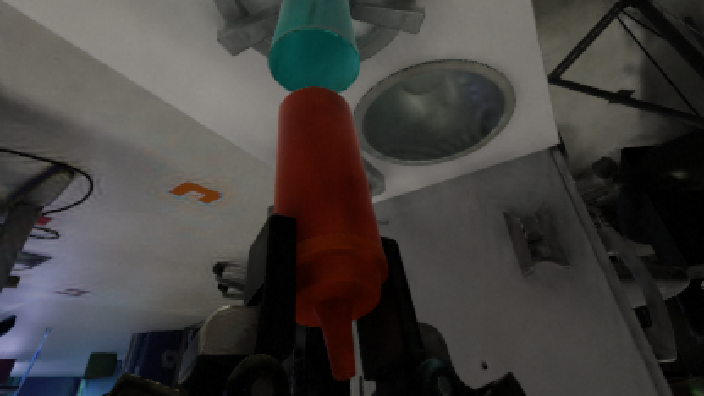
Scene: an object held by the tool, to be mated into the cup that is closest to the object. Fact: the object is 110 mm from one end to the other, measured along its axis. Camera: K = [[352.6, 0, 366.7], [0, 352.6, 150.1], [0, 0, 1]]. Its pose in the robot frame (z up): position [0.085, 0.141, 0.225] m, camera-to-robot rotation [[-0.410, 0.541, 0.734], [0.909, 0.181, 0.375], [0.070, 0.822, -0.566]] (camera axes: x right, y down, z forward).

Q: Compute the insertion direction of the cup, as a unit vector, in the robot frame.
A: [0.00, 0.00, -1.00]
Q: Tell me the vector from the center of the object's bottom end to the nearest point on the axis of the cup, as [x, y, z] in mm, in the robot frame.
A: [0.3, -0.6, 0.0]
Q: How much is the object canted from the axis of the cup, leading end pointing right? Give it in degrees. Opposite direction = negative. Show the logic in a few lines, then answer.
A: Leading end at (315, 116)
50 mm back along its center line: (315, 197)
If it were straight, that would be at (313, 213)
The difference has a component of 2.0 px right
At about 2.62 px/mm, that's 2.0 / 2.62 = 0.8 mm
Its tail end leans asin(0.8 / 50) = 1° that way, so its leading end points left
So: -1
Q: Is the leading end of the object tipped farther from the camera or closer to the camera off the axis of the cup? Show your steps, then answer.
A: Leading end at (315, 116)
50 mm back along its center line: (315, 197)
If it were straight, that would be at (313, 213)
The difference has a component of 12.5 px closer to the camera
At about 1.15 px/mm, that's 12.5 / 1.15 = 10.9 mm
Its tail end leans asin(10.9 / 50) = 13° that way, so its leading end points farther from the camera
So: Farther
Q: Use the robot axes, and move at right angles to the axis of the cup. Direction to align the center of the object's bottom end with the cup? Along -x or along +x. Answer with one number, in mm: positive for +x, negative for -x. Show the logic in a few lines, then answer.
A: Move right ≈ -0.6 mm, along [-0.29, 0.96, 0.00]
Move farther from the camera ≈ 0.1 mm, along [0.96, 0.29, 0.00]
x: -0.6 × -0.29 + 0.1 × 0.96 = 0.3 mm
So: 0.3
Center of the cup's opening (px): (314, 66)
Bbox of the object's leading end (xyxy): [277, 85, 351, 143]
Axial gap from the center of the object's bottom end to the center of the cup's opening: 34.5 mm
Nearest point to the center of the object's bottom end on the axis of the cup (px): (313, 116)
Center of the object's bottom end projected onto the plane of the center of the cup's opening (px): (316, 66)
